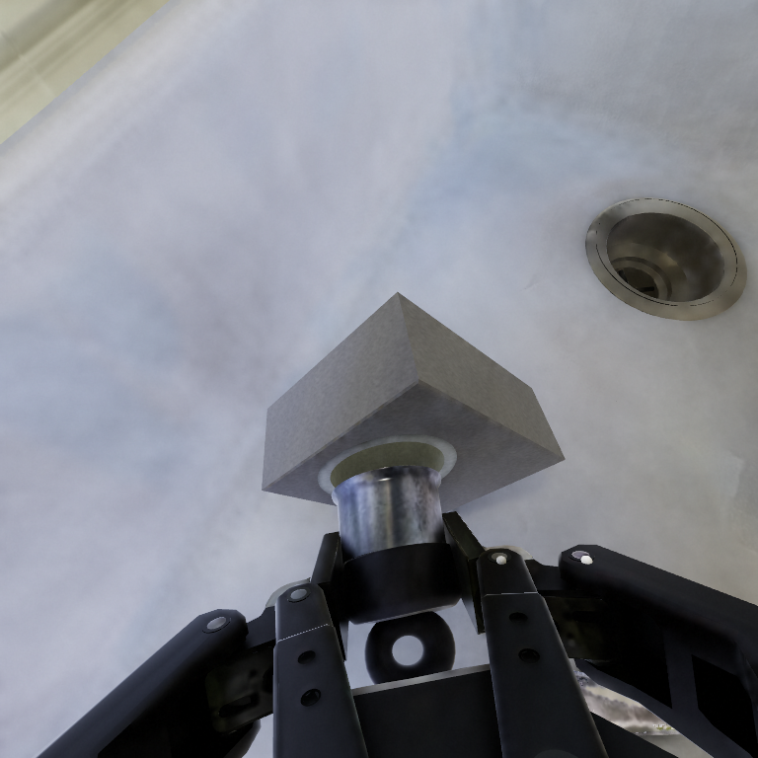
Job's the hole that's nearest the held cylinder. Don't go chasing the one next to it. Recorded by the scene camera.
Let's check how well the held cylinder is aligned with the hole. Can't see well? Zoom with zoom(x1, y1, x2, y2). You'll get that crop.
zoom(130, 330, 520, 720)
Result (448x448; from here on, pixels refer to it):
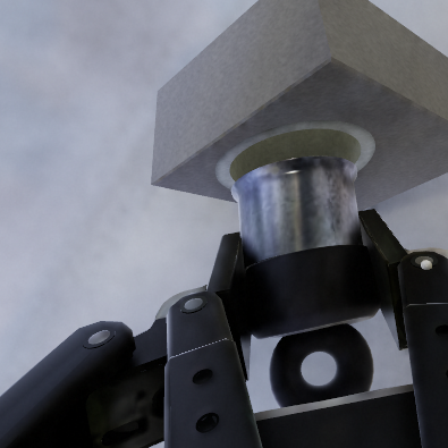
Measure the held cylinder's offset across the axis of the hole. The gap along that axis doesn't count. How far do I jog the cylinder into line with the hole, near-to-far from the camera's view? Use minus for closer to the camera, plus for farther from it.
-7 mm
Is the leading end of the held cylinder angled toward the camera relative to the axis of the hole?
Yes
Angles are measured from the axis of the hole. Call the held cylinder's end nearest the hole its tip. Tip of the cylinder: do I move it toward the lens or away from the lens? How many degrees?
Away from the lens, 3°
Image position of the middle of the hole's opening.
[295, 163]
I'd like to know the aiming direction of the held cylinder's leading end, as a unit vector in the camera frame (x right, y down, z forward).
[-0.12, -0.81, 0.58]
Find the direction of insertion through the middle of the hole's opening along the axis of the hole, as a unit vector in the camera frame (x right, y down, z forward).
[-0.12, -0.77, 0.62]
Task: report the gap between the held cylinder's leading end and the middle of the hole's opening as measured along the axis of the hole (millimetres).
3 mm
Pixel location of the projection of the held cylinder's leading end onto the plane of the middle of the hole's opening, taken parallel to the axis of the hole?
[293, 172]
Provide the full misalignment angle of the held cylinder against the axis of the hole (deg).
3°
